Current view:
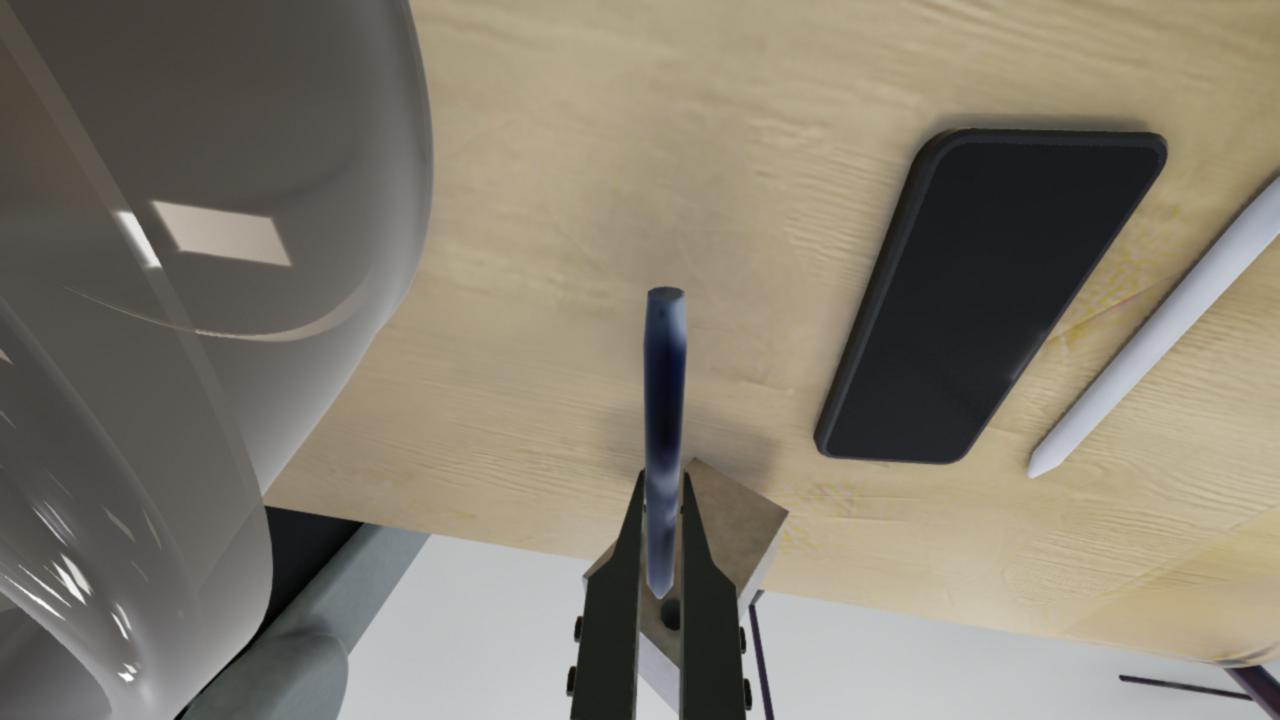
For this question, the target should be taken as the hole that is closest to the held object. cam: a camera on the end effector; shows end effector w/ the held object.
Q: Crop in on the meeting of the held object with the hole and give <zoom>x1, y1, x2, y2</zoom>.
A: <zoom>600, 520, 740, 660</zoom>
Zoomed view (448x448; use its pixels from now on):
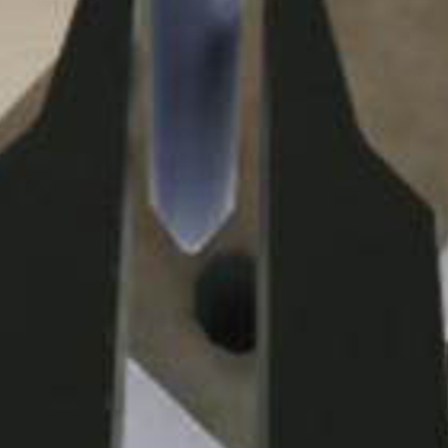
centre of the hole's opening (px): (238, 301)
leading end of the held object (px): (190, 239)
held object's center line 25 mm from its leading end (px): (193, 136)
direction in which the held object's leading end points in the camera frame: [0.02, 0.84, 0.55]
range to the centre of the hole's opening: 20.1 cm
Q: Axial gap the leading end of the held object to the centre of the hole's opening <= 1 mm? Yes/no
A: no
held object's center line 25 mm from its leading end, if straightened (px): (193, 139)
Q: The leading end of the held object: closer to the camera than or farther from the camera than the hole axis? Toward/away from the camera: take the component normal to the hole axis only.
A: farther
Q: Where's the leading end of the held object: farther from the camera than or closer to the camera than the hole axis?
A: farther
